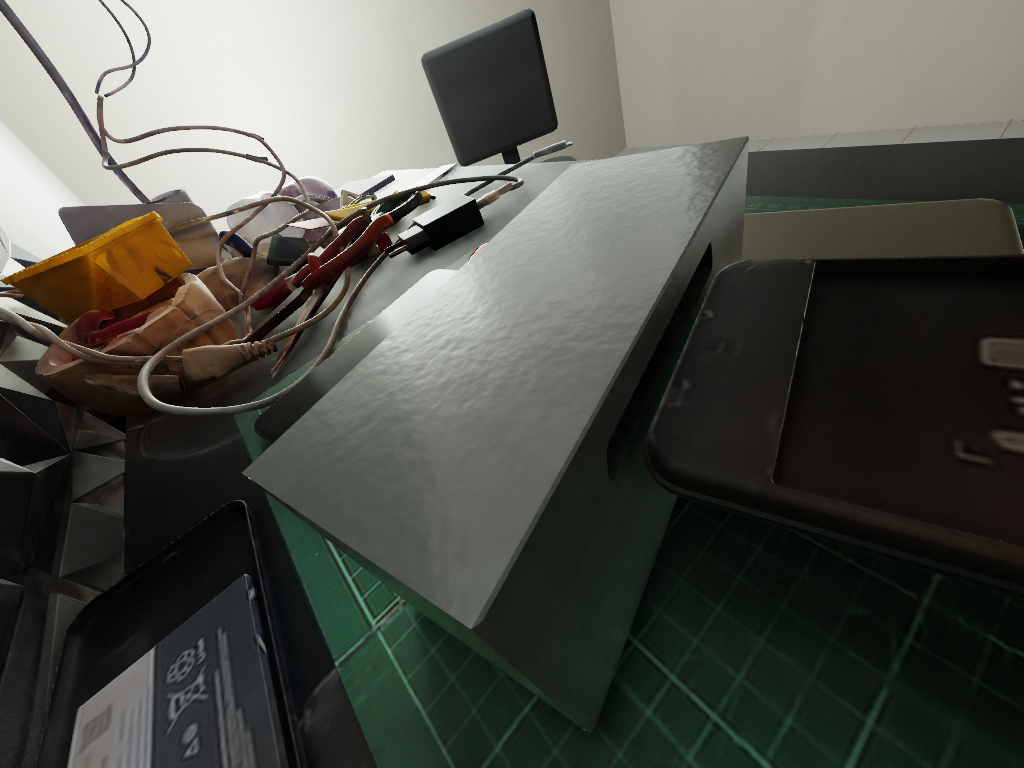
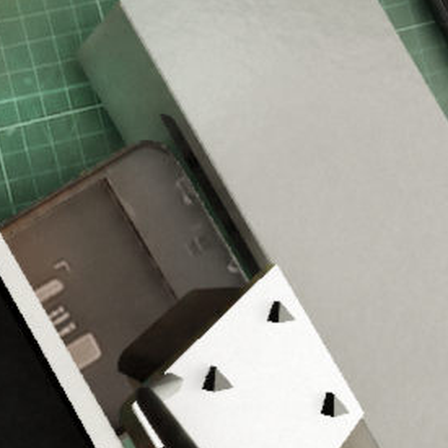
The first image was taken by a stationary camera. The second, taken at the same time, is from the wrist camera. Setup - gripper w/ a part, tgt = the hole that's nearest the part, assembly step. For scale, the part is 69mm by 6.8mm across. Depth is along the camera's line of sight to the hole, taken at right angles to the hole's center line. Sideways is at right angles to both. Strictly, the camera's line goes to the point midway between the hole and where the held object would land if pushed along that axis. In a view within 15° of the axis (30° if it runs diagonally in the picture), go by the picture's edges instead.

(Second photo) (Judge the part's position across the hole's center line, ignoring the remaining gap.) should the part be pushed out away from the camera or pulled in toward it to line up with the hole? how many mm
pulled in toward the camera, 5.2 mm
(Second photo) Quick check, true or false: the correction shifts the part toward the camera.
True
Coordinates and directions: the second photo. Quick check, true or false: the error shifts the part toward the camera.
False
